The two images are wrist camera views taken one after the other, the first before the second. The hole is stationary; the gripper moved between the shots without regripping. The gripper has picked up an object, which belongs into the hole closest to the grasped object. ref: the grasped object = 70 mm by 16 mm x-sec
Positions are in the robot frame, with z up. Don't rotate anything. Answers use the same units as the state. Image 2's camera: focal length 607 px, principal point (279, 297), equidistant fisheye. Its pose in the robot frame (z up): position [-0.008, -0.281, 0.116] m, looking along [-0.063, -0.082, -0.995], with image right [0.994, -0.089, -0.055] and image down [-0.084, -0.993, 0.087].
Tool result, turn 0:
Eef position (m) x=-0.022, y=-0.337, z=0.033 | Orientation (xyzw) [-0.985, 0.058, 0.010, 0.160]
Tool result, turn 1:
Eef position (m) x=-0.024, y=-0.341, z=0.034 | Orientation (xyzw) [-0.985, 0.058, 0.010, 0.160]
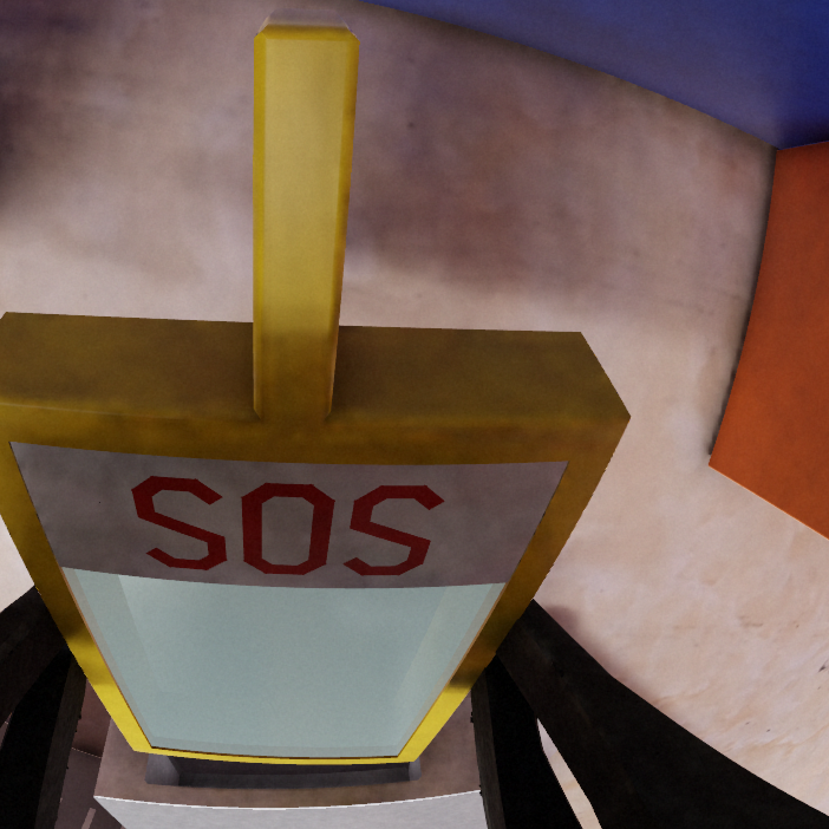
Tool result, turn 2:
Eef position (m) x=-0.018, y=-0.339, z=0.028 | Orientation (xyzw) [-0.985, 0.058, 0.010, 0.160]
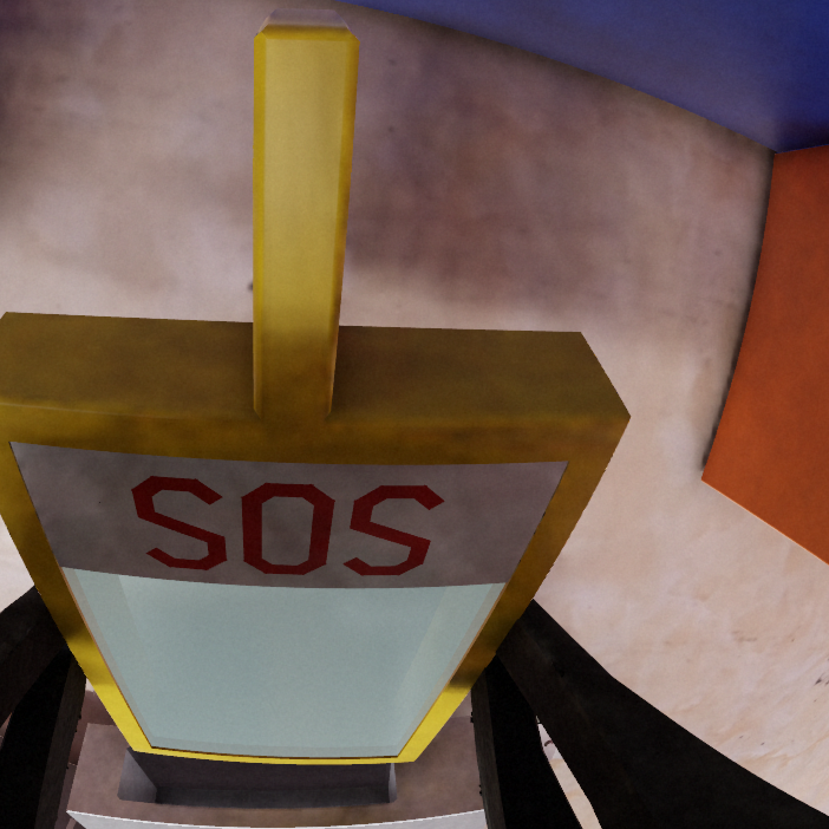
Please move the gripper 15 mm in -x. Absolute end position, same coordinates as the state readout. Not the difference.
x=-0.033, y=-0.339, z=0.028
